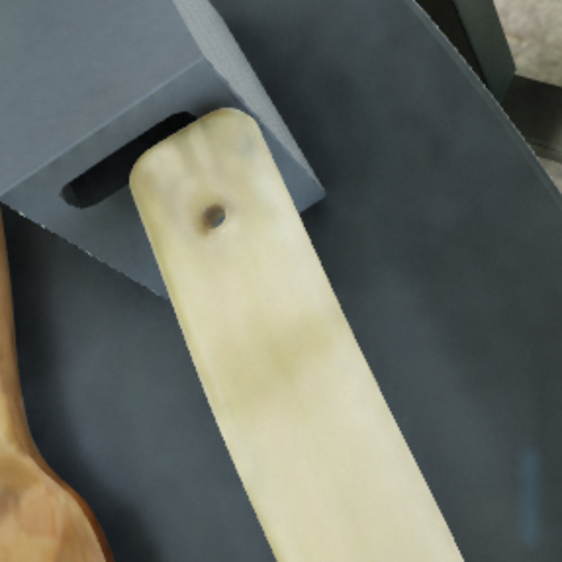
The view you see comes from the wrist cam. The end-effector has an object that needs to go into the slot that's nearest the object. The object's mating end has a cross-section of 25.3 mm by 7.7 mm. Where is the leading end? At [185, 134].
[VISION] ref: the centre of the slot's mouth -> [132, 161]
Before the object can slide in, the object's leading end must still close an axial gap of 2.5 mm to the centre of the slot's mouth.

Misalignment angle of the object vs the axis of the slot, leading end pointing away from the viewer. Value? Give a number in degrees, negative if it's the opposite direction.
-1
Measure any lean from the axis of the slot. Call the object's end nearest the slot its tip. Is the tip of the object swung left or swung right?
It's swung right.
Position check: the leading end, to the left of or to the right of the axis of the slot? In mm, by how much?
Right, 10.4 mm
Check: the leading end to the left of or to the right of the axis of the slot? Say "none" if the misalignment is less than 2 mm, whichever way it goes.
Right
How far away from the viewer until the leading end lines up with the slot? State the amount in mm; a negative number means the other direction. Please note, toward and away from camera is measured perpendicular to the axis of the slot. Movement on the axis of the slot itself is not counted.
3.8
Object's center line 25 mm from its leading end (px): [235, 249]
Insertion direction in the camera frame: [-0.45, -0.75, 0.48]
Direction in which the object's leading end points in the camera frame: [-0.40, -0.78, 0.47]
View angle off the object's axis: 55°
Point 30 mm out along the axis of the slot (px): [197, 296]
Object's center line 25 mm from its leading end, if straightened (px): [243, 245]
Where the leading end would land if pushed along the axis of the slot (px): [179, 124]
